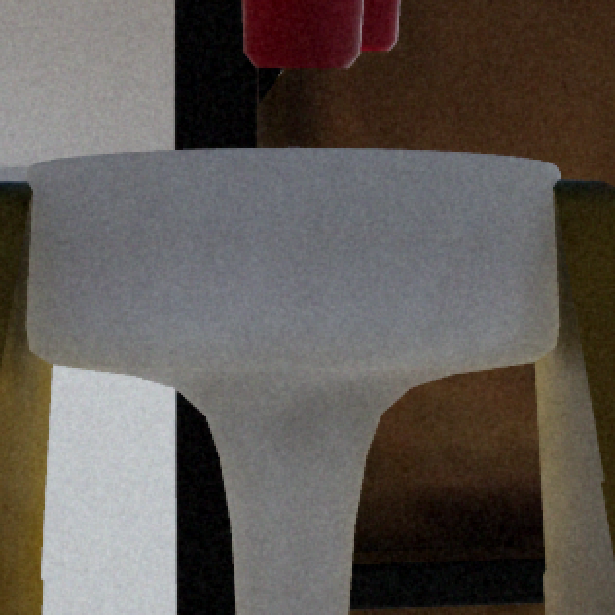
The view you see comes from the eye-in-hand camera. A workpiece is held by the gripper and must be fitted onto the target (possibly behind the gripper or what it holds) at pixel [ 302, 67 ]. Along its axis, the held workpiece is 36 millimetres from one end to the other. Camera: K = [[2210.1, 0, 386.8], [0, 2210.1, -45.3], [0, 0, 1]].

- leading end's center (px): (294, 170)
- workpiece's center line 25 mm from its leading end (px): (292, 596)
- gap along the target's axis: 6.2 mm
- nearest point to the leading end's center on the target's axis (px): (300, 167)
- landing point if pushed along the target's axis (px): (295, 68)
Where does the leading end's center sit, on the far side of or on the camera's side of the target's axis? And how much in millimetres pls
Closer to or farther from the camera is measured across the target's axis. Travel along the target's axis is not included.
Unclear from this view: probably between 14.0 mm to the camera's side and 5.0 mm to the far side. A closer look or another angle would help.
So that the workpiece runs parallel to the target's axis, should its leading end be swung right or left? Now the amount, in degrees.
right, 0.7 degrees
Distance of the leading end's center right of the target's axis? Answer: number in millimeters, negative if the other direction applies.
-0.4
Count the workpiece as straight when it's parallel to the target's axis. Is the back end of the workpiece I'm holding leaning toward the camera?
Yes.
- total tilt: 8.5 degrees
